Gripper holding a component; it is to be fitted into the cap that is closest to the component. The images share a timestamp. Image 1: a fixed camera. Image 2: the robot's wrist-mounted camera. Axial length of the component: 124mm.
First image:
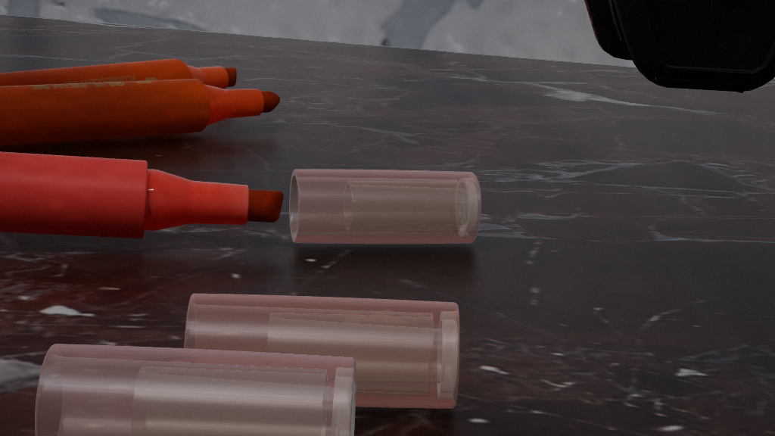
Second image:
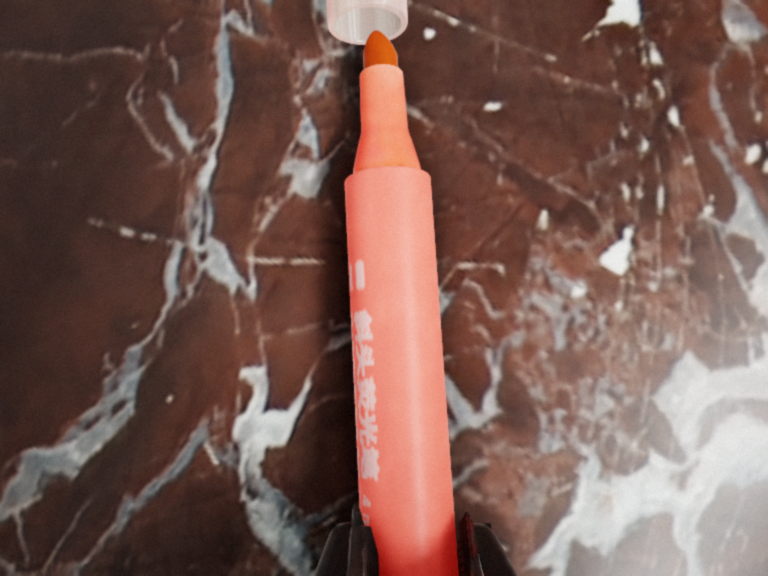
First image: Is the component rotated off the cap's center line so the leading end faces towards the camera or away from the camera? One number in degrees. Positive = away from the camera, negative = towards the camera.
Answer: +0.5

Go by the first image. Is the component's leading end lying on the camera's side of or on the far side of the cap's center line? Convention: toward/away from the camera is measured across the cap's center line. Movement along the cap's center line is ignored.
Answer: Camera's side

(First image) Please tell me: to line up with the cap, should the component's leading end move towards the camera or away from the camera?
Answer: Away
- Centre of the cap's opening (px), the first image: (293, 206)
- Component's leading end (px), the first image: (283, 206)
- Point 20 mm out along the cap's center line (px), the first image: (189, 205)
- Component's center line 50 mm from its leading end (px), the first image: (14, 192)
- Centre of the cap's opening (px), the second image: (367, 25)
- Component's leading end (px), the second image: (379, 37)
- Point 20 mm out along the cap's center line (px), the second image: (374, 135)
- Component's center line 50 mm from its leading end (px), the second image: (395, 318)
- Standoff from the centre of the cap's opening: 2.4 mm
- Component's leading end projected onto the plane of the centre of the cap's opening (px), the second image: (378, 24)
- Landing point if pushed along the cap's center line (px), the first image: (295, 206)
